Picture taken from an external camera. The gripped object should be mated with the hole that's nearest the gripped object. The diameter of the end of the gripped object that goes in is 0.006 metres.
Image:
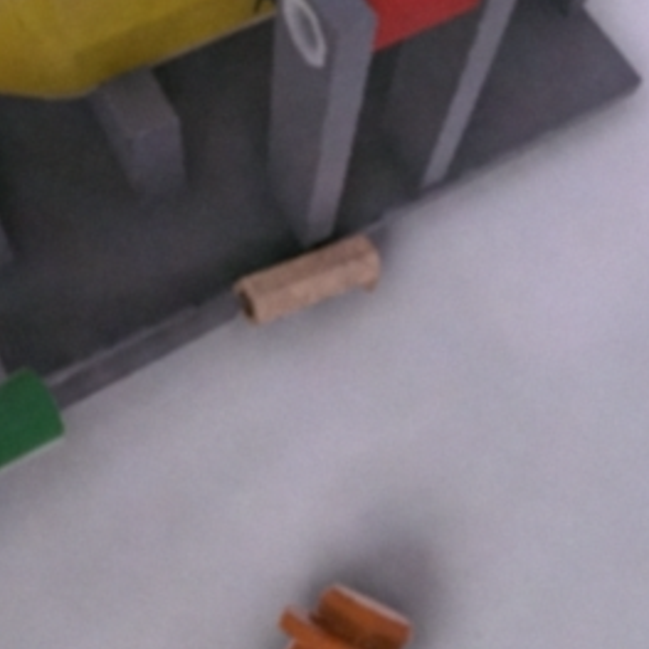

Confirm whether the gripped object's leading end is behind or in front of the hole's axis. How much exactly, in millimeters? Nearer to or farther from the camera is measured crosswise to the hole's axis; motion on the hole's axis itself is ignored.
In front, 2 mm
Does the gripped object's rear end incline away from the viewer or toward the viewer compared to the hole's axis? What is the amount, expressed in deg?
Toward, 2 degrees
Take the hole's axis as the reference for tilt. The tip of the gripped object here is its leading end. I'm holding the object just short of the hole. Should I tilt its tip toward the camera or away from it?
Toward the camera.
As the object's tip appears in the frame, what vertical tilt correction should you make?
Tip tilted down
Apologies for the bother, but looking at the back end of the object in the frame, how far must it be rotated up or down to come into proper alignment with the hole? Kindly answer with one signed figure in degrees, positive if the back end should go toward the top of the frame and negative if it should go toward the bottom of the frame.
+8°
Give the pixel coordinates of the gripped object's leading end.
[241, 300]
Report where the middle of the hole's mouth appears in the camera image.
[246, 303]
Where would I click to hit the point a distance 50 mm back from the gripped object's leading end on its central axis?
[46, 403]
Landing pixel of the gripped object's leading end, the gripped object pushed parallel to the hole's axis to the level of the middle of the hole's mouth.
[247, 298]
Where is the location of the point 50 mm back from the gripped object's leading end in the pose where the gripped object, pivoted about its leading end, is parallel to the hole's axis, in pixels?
[32, 374]
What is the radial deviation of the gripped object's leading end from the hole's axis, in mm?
2 mm
